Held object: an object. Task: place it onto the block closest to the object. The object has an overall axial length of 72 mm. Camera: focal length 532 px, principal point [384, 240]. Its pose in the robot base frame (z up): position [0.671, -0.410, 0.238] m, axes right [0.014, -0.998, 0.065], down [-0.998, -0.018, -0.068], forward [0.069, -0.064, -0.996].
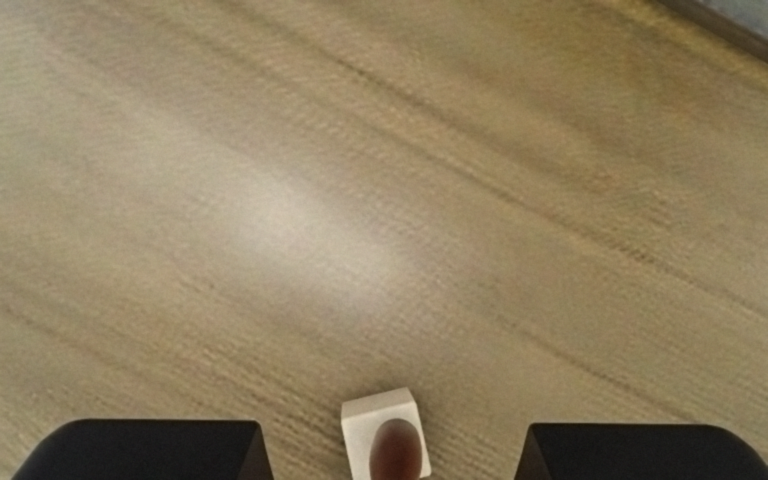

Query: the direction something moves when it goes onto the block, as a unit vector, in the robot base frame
[0.00, 0.00, -1.00]
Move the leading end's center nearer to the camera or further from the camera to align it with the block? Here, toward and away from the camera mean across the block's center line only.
Further
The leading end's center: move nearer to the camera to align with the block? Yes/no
No
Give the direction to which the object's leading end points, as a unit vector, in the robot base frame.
[0.05, -0.09, -0.99]
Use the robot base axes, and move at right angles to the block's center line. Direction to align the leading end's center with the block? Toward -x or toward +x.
-x
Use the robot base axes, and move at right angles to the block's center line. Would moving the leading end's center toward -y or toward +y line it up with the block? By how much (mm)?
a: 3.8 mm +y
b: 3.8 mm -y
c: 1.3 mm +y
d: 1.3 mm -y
a
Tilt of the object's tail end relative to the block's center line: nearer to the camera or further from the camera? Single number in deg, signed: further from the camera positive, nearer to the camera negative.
2
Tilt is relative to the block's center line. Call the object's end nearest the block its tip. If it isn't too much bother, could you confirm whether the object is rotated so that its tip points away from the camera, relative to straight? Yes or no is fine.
No
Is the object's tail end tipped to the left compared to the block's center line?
Yes
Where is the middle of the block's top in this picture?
[386, 447]
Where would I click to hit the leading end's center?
[397, 440]
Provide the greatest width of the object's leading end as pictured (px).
46 px
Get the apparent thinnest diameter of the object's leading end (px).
45 px
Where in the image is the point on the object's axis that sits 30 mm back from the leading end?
[397, 473]
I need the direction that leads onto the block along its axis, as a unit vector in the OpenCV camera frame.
[-0.07, 0.07, 1.00]
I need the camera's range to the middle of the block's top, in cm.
22.0 cm
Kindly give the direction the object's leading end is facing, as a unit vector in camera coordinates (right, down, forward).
[0.03, 0.01, 1.00]
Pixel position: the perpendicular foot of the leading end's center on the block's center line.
[387, 450]
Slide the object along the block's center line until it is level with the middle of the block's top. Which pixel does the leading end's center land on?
[396, 438]
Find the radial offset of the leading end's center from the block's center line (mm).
5.2 mm
